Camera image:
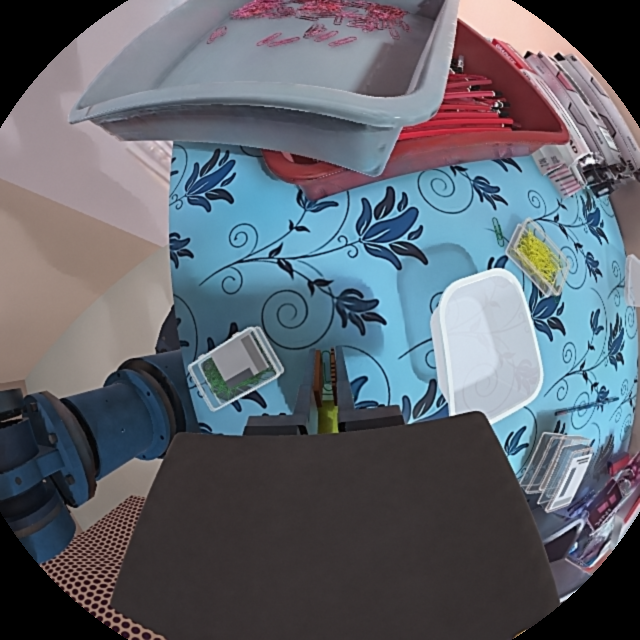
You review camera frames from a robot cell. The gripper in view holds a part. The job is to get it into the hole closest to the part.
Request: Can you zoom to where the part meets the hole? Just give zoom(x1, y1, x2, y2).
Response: zoom(270, 320, 370, 420)
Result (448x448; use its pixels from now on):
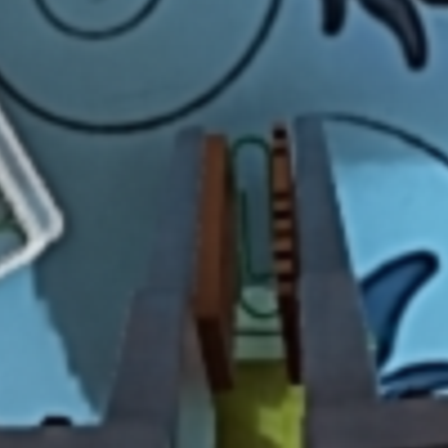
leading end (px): x=264, y=319
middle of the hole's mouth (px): x=252, y=332
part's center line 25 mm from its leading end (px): x=255, y=163
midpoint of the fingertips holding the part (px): x=255, y=166
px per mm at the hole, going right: 6.6
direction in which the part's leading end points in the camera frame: [0.06, 0.99, 0.13]
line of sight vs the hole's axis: 74 deg
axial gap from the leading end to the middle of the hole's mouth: 1.4 mm
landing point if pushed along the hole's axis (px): x=264, y=328

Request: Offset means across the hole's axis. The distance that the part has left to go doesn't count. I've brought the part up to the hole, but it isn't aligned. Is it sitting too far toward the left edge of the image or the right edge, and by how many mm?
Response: The right edge, 1.7 mm

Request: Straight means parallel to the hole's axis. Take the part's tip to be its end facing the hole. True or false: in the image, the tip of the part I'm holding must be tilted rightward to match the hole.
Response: False

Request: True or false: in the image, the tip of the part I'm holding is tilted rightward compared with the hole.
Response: True

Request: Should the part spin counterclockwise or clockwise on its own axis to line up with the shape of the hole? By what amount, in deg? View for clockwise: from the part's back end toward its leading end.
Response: Hard to tell from this view: somewhere between 30 deg clockwise and 10 deg counterclockwise. I'd look again from closer, or from another side.

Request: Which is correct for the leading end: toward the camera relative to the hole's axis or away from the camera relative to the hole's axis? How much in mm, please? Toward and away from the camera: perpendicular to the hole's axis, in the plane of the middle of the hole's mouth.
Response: Can't tell exactly from this view: probably between 1.0 mm toward and 10.0 mm away. A closer look or another angle would help.

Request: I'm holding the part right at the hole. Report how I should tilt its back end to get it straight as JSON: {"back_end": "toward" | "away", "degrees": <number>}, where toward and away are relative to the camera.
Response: {"back_end": "away", "degrees": 8}

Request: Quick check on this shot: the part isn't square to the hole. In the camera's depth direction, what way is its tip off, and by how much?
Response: Away from the camera, 8°

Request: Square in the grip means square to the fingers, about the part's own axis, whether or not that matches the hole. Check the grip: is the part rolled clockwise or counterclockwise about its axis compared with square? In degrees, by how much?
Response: Hard to tell from this view: somewhere between 23 deg clockwise and 16 deg counterclockwise. A closer look or another angle would help.
